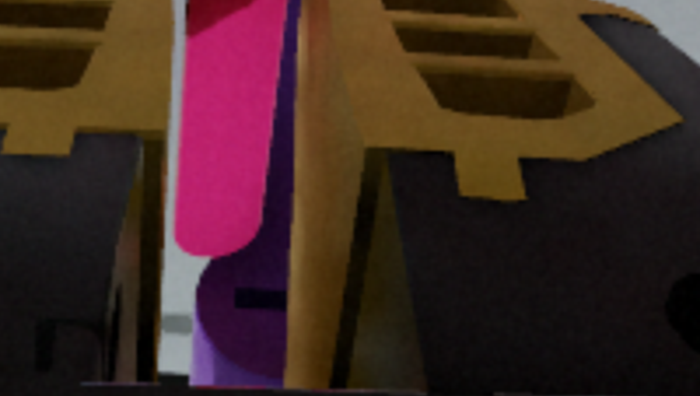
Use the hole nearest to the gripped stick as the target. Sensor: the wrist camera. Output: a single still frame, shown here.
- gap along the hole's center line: 2.7 mm

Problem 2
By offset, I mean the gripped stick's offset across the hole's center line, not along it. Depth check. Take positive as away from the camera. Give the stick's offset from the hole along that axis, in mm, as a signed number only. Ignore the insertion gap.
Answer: +3.3

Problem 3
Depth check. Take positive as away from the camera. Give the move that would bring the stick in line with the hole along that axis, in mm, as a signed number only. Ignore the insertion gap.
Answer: -3.3
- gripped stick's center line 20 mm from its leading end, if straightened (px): [222, 136]

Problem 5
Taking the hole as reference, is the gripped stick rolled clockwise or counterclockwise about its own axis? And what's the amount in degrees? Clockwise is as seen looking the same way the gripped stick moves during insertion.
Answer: 12° counterclockwise
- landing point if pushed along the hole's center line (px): [212, 268]
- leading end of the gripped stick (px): [213, 253]
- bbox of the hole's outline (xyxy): [234, 287, 337, 313]

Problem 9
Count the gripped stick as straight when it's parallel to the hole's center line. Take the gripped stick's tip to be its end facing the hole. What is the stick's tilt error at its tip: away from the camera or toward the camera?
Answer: The tip is off by 2° toward the camera.

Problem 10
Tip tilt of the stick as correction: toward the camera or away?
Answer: As correction, the tip should be tilted 2° away from the camera.
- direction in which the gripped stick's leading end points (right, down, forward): [-0.08, 0.80, 0.59]
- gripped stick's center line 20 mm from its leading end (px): [224, 132]
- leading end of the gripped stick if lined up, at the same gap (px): [287, 285]

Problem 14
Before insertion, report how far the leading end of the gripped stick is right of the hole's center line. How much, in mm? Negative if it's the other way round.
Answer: -8.9

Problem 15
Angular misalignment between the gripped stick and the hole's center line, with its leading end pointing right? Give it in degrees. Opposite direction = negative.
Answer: -1
